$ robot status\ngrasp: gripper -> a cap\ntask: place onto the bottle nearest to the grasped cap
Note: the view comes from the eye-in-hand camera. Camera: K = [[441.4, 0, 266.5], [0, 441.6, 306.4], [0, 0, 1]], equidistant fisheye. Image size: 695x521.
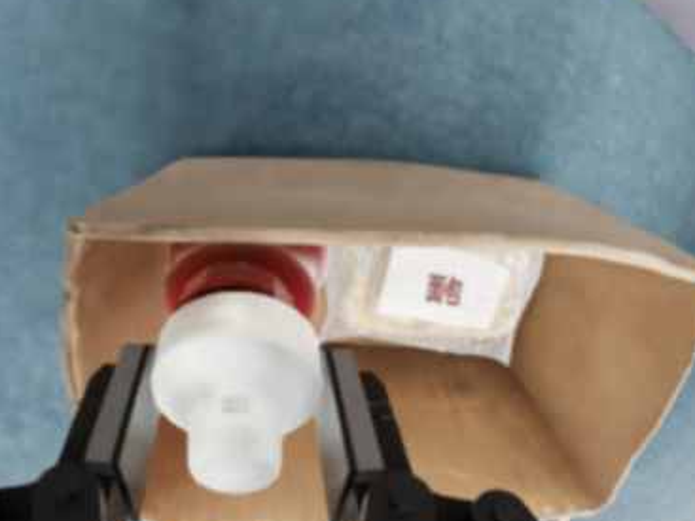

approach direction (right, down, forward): [0.02, -0.45, 0.89]
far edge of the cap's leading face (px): (229, 400)
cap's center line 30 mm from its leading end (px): (234, 453)
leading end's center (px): (238, 353)
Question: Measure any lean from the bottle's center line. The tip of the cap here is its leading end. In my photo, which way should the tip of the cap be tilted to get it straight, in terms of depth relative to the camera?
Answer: Away from the camera
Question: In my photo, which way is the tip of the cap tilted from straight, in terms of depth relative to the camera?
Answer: Toward the camera
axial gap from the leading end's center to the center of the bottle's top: 6.3 mm
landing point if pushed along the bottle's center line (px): (240, 340)
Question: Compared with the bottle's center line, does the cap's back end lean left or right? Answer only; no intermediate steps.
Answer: right
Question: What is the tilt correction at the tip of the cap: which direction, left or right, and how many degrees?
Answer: Right, 4°
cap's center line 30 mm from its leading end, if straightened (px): (227, 431)
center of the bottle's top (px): (232, 339)
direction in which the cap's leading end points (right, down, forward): [-0.02, -0.65, 0.76]
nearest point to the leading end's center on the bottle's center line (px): (230, 352)
